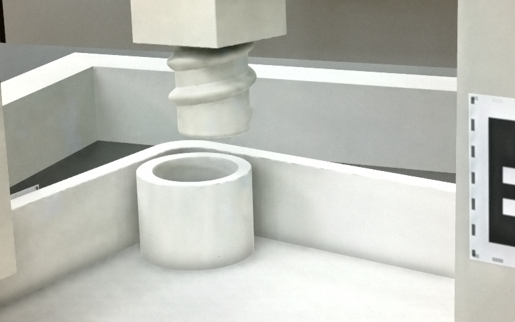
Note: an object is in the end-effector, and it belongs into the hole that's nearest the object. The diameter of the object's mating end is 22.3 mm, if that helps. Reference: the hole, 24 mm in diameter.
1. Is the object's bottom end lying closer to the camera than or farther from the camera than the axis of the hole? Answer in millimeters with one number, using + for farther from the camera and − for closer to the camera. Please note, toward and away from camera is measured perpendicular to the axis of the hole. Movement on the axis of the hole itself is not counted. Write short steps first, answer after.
Lower end at x=214, y=132, hole at x=194, y=168
Gap along the axis ≈ 12.6 mm
Pushed straight in, it lands at x=216, y=175
Its miss has a component of 7.6 px closer to the camera
Scale that way ≈ 1.05 px/mm
Offset = 7.6 / 1.05 = 7.2 mm
Answer: -7.2
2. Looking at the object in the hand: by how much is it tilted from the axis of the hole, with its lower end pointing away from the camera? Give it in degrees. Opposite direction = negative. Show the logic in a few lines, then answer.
Lower end at x=214, y=132
30 mm back along its center line: x=209, y=23
If it were straight, that would be at x=210, y=24
The difference has a component of 1.8 px farther from the camera
At about 0.71 px/mm, that's 1.8 / 0.71 = 2.5 mm
Its top leans asin(2.5 / 30) = 5° that way, so its lower end points closer to the camera
Answer: -5
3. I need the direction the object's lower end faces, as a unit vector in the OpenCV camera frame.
[0.04, 0.98, 0.21]
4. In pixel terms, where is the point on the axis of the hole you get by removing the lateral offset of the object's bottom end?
x=192, y=126
